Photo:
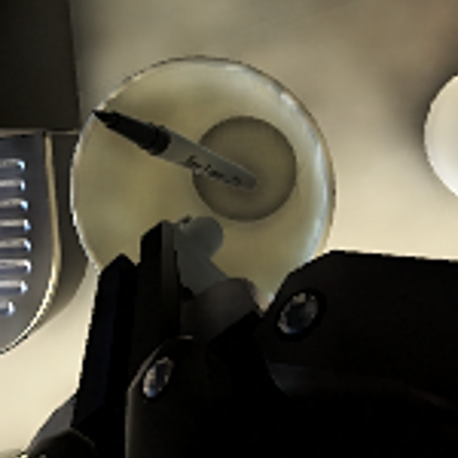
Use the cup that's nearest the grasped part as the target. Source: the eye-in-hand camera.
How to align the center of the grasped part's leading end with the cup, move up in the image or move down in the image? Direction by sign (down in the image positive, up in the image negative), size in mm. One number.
-11.4
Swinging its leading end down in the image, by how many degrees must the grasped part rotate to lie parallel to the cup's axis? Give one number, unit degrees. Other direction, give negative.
-3
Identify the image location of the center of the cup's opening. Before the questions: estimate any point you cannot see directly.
[193, 190]
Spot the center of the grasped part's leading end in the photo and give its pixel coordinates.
[203, 236]
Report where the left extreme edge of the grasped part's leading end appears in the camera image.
[184, 235]
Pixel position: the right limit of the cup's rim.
[326, 194]
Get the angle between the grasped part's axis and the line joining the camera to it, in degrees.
15°
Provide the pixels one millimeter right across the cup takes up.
3.0
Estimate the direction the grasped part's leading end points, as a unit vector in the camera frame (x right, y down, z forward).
[0.20, 0.06, 0.98]
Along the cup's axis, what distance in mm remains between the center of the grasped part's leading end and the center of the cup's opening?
Unclear from this far: about 1 to 18 mm. A closer look would help.
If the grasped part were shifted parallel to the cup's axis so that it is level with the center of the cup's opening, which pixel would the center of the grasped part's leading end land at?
[214, 226]
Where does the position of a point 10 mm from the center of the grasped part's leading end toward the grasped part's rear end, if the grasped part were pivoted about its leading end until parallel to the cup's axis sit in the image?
[195, 244]
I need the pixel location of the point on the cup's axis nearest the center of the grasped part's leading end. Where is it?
[181, 196]
